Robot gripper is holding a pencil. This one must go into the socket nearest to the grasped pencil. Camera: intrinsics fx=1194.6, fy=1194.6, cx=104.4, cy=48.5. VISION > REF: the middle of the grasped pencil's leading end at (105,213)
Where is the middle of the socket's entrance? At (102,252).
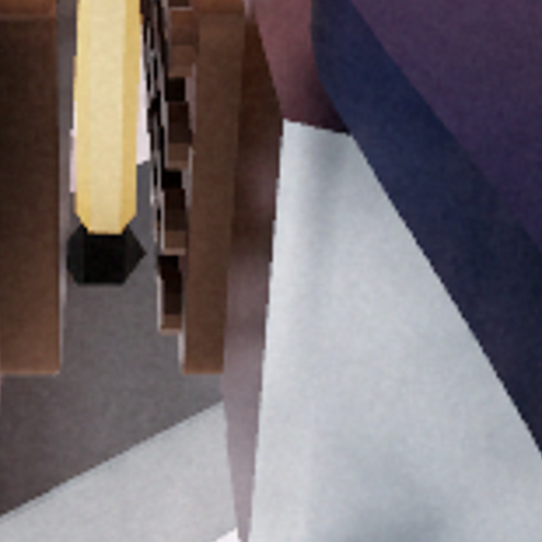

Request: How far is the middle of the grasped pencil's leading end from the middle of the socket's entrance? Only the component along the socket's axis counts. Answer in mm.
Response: 7.4 mm

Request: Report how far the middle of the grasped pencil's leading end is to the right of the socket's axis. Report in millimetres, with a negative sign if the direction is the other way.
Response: 0.4

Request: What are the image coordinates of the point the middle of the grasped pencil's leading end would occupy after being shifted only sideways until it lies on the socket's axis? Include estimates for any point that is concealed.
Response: (101,214)

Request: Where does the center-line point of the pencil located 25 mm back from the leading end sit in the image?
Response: (107,31)

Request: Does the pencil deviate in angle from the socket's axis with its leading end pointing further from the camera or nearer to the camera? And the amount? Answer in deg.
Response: Nearer, 8°

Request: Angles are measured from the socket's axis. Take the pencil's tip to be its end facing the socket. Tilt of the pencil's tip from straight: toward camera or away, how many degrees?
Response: Toward, 8°

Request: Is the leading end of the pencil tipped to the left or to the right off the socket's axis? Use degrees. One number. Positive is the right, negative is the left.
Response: -1

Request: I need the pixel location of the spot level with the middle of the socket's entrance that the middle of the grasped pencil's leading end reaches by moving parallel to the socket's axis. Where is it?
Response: (105,252)
